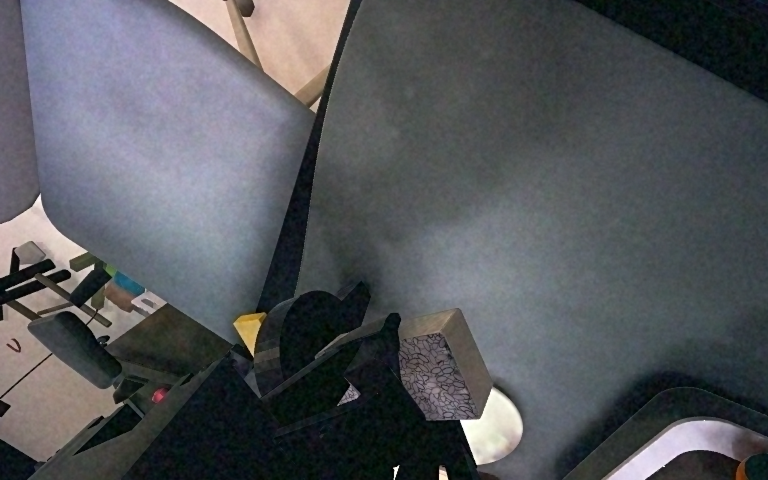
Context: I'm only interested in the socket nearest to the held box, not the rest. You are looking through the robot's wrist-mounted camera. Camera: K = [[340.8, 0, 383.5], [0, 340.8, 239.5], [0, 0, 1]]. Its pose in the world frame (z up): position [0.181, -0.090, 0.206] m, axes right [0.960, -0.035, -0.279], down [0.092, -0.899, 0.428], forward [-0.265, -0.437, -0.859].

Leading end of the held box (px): [341, 376]
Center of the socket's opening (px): [330, 352]
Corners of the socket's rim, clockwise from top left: [320, 313], [354, 362], [340, 393], [301, 340]
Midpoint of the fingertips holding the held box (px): [407, 355]
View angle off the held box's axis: 44°
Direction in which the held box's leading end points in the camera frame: [-0.77, 0.31, 0.56]
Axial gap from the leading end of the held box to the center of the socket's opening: 8.5 mm
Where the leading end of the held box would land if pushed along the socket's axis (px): [329, 379]
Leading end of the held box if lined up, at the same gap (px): [342, 349]
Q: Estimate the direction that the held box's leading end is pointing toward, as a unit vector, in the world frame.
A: [-0.86, -0.50, -0.13]
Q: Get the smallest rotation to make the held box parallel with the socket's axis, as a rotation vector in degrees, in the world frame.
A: [-4, 7, -2]
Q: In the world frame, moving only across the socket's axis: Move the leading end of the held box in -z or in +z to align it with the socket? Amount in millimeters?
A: -z, 11.5 mm
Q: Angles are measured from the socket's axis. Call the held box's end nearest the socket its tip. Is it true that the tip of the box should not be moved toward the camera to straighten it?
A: No
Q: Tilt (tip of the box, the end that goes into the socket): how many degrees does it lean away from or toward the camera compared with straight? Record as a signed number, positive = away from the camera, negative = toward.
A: 7°
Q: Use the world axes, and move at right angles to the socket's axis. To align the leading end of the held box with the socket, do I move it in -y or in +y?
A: +y
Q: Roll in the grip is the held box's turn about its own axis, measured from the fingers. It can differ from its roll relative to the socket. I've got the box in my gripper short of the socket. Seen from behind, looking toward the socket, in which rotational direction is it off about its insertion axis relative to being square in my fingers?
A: Clockwise
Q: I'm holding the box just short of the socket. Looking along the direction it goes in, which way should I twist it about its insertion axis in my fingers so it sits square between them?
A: Counterclockwise
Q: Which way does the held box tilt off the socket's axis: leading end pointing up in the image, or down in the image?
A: Up
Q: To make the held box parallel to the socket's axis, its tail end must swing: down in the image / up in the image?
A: Up
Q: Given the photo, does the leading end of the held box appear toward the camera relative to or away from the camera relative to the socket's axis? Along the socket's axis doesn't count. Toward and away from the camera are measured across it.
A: Toward
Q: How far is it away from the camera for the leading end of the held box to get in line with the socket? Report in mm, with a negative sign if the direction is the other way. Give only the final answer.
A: 4.3
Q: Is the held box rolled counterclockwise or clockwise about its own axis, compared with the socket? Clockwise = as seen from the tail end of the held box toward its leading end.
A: Clockwise
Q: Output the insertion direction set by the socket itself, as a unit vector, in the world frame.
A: [-0.88, -0.47, 0.00]
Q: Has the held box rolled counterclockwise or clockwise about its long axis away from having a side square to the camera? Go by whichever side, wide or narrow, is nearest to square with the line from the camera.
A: Counterclockwise
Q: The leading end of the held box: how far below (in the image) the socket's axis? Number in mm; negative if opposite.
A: 13.3
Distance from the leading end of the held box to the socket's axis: 14.0 mm
